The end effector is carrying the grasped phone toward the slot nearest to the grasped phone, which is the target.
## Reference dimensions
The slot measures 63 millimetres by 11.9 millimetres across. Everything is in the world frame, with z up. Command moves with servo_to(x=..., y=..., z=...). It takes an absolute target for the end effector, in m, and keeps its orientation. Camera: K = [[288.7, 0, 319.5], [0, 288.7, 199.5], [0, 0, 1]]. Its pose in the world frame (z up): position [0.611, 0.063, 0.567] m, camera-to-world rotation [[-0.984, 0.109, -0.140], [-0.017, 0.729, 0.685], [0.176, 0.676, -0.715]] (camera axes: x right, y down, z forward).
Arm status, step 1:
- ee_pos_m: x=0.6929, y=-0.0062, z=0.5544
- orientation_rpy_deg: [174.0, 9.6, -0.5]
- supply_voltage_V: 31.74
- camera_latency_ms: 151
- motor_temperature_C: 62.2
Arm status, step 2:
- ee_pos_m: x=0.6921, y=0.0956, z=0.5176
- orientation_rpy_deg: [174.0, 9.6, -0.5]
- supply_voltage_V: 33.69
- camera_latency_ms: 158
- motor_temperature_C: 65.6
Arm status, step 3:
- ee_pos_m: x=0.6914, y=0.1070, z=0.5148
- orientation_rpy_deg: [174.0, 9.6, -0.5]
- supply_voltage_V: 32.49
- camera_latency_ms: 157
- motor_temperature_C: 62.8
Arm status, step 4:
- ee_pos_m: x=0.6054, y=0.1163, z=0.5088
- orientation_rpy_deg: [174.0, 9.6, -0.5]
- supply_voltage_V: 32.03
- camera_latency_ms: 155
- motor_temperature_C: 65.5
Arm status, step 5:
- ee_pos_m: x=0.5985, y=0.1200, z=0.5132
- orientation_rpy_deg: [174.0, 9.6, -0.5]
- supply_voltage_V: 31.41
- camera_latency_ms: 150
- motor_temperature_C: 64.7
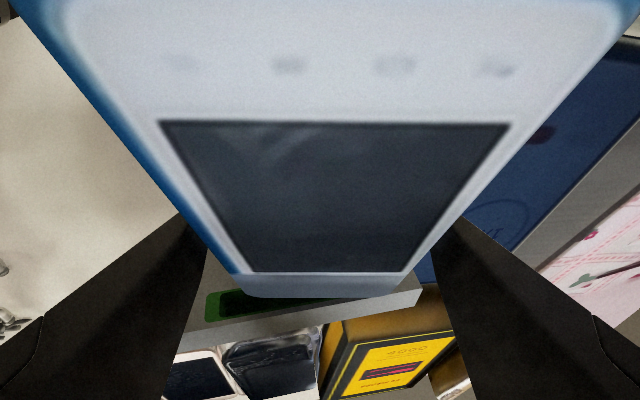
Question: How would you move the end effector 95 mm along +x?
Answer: servo_to(x=0.6935, y=0.1200, z=0.5132)
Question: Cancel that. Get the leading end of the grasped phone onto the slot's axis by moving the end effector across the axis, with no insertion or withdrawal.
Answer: servo_to(x=0.6113, y=0.1200, z=0.5105)
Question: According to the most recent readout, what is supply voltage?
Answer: 31.41 V
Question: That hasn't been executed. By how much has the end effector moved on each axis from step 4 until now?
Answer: x=-0.0069, y=0.0037, z=0.0044
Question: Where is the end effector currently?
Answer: x=0.5985, y=0.1200, z=0.5132
